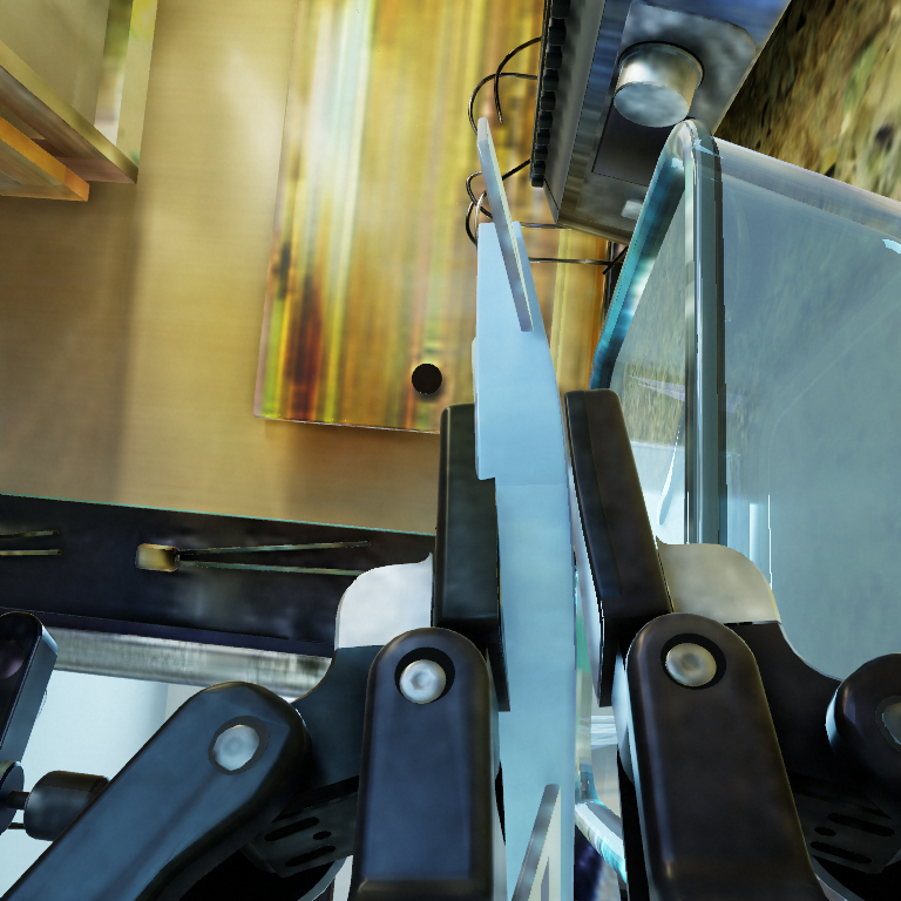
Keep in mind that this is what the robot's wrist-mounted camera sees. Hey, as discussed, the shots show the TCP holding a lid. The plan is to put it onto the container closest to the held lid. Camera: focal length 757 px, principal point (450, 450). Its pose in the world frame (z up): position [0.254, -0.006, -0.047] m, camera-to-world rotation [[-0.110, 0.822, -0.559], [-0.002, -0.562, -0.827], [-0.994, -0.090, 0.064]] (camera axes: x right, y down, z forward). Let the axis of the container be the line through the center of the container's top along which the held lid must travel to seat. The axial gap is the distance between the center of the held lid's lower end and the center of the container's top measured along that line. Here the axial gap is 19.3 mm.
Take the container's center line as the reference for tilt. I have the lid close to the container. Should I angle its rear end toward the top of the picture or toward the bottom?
Top
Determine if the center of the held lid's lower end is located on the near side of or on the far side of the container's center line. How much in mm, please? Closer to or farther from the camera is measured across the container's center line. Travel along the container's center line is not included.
12.5 mm to the near side
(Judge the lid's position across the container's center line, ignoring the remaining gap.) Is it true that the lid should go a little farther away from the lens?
Yes
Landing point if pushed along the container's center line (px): (612, 604)
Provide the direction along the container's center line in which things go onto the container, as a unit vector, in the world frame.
[0.00, 0.00, -1.00]
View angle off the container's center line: 81°
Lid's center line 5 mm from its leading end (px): (517, 597)
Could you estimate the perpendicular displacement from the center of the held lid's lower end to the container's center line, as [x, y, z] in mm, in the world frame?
[-24.4, -1.6, 0.0]
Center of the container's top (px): (611, 523)
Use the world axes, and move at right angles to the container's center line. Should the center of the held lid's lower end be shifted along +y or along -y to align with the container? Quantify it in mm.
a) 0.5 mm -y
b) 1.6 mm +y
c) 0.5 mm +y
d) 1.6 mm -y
d
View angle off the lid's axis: 88°
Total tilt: 7°
